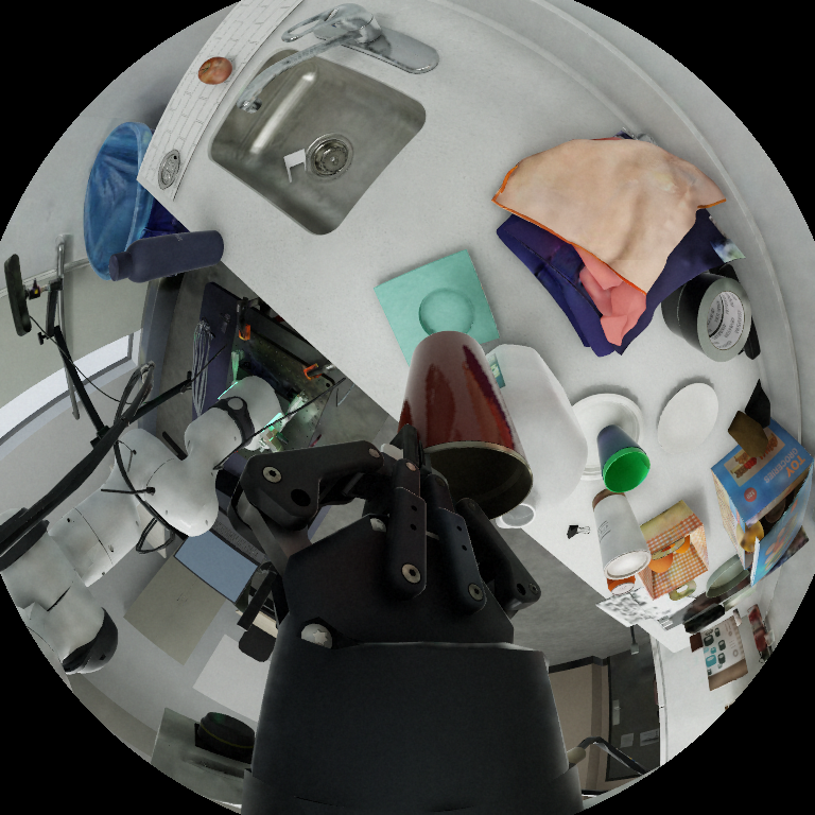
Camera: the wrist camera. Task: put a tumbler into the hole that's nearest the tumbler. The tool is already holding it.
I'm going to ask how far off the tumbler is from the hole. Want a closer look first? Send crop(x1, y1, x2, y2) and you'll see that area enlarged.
crop(300, 240, 640, 580)
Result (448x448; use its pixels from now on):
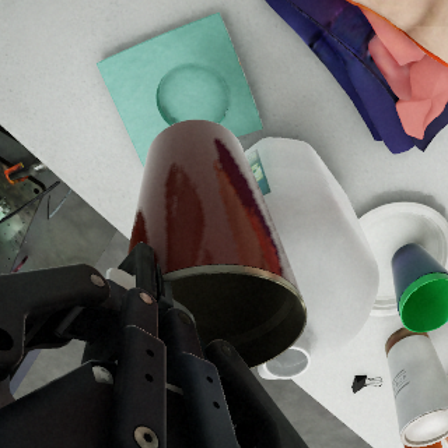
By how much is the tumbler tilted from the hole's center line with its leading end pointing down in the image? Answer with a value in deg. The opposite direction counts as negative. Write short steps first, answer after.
Leading end at (195, 161)
50 mm back along its center line: (200, 206)
If it were straight, that would be at (184, 190)
The difference has a component of 16.2 px down in the image
At about 1.5 px/mm, that's 16.2 / 1.5 = 10.8 mm
Its rear end leans asin(10.8 / 50) = 12° that way, so its leading end points up in the image
=> -12
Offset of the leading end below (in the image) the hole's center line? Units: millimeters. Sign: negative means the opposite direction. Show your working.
Leading end at (195, 161), hole at (192, 99)
Gap along the axis ≈ 145.2 mm
Pushed straight in, it lands at (211, 114)
Its miss has a component of 13.5 px down in the image
Scale that way ≈ 0.93 px/mm
Offset = 13.5 / 0.93 = 14.5 mm
=> 14.5
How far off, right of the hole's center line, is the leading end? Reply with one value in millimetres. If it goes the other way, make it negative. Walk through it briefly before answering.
Leading end at (195, 161), hole at (192, 99)
Gap along the axis ≈ 145.2 mm
Pushed straight in, it lands at (211, 114)
Its miss has a component of 20.1 px right
Scale that way ≈ 0.96 px/mm
Offset = 20.1 / 0.96 = 20.9 mm
=> 20.9
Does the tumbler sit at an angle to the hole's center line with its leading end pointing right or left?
left
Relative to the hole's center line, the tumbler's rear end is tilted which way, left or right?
right
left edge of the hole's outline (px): (156, 97)
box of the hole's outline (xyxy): [156, 63, 228, 134]
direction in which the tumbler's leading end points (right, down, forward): [0.05, -0.66, 0.75]
